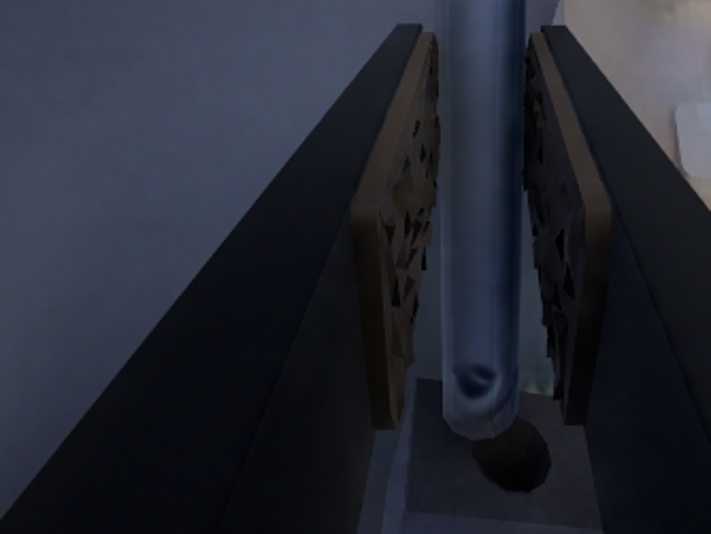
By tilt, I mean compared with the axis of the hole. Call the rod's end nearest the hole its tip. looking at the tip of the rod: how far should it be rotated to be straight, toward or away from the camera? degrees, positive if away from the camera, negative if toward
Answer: -5°

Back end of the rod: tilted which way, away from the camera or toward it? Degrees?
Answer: Toward the camera, 5°

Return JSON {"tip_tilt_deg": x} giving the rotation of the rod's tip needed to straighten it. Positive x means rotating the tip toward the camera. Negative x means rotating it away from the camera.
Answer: {"tip_tilt_deg": 5}

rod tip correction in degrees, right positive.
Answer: -13

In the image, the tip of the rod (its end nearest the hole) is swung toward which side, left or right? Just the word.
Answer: right

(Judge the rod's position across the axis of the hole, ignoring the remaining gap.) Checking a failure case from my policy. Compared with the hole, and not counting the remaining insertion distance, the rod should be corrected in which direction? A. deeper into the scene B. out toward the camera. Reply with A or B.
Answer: B

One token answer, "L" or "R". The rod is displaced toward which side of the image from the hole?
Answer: L

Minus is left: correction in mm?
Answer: 7.5 mm
